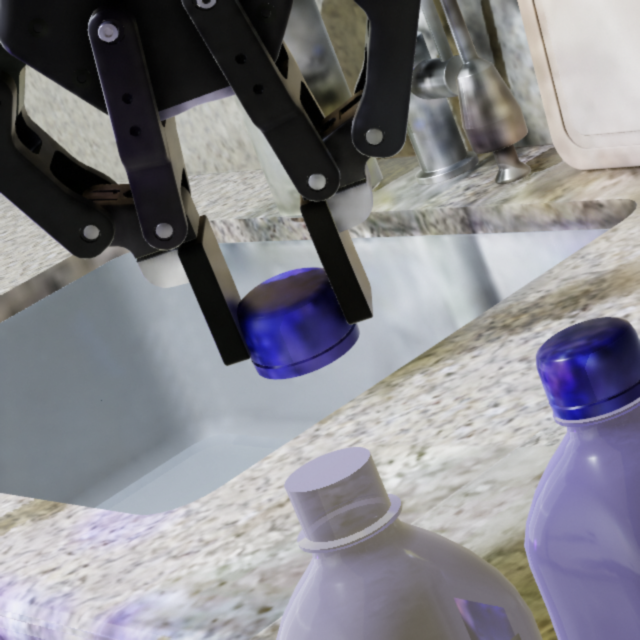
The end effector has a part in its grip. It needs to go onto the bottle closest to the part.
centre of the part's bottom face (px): [307, 349]
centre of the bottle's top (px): [327, 469]
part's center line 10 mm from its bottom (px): [294, 318]
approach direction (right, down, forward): [0.36, 0.89, 0.27]
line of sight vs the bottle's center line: 70.4 degrees
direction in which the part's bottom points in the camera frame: [0.35, 0.85, 0.39]
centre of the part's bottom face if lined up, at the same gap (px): [281, 358]
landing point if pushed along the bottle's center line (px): [353, 461]
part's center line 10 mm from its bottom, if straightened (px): [294, 317]
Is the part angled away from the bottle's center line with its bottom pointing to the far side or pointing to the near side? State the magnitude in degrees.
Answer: 7.0 degrees to the far side
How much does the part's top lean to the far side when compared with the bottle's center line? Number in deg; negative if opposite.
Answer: -7.0
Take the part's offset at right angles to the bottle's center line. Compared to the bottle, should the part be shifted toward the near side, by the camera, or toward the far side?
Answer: Toward the far side, 2 mm.
